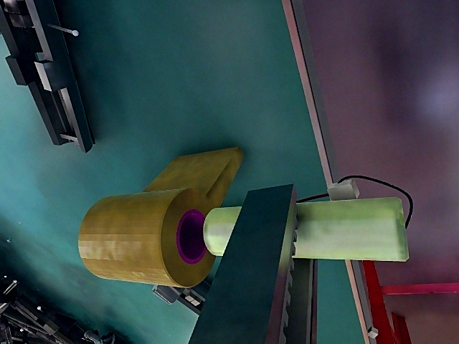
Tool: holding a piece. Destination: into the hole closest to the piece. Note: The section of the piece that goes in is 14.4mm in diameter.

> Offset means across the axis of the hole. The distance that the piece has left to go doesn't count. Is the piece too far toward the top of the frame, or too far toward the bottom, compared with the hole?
Too far toward the top

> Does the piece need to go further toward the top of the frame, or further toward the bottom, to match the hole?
Further toward the bottom

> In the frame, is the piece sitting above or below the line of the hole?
Above

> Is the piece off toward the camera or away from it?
toward

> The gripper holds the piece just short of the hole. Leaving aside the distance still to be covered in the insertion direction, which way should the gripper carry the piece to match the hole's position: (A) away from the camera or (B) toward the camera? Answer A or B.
A
